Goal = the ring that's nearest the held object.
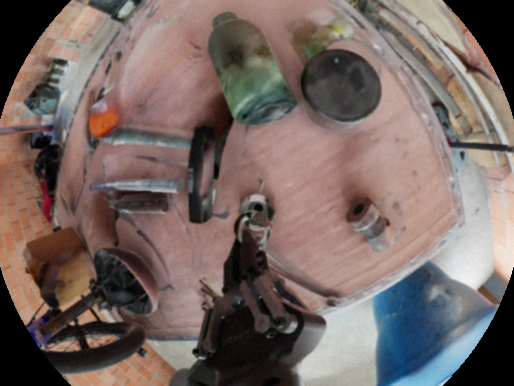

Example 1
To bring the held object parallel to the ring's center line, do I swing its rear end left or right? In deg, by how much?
right, 0.9 degrees
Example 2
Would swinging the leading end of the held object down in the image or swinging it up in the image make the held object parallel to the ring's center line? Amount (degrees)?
up, 5.1 degrees
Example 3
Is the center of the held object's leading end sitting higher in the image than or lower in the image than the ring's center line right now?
lower
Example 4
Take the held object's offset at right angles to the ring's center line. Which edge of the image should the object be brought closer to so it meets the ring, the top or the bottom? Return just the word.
top
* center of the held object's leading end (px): (254, 228)
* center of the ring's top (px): (256, 213)
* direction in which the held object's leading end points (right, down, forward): [0.27, -0.10, 0.96]
